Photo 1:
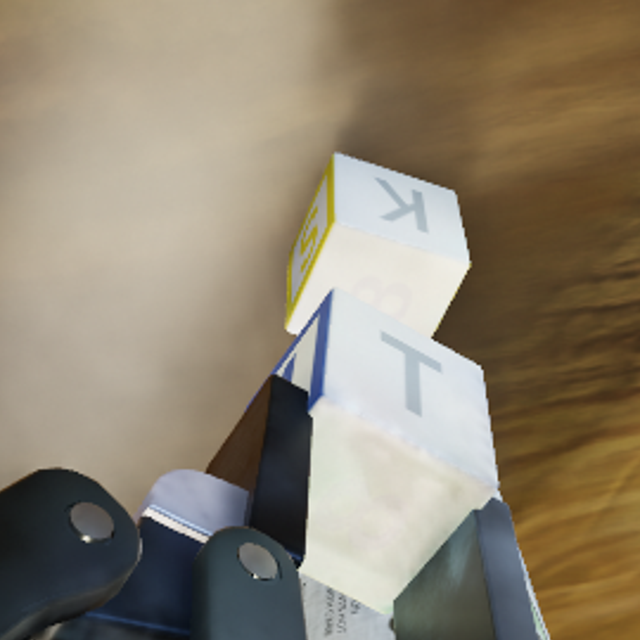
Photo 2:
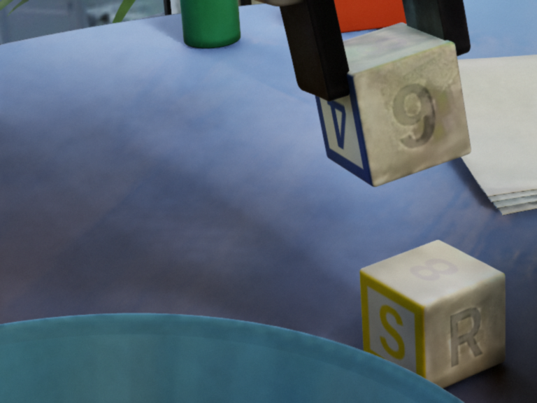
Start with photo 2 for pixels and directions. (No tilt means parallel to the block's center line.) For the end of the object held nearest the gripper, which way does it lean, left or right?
left

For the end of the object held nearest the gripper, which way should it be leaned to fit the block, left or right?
right

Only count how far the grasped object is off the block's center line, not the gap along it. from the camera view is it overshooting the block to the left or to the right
to the left

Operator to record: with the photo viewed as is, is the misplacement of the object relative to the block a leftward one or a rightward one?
Leftward

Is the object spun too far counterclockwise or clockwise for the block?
Clockwise
